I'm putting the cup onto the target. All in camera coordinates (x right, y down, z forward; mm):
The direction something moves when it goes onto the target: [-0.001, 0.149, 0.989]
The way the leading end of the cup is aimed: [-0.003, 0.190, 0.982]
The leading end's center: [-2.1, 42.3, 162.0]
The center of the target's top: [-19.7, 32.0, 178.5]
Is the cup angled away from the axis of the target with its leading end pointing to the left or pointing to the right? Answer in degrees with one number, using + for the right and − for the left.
0
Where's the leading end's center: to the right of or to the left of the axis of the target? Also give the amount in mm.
right, 17.6 mm
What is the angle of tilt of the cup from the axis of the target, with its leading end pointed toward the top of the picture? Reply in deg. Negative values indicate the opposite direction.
-2
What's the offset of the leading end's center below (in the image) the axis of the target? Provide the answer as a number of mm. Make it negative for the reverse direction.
12.6
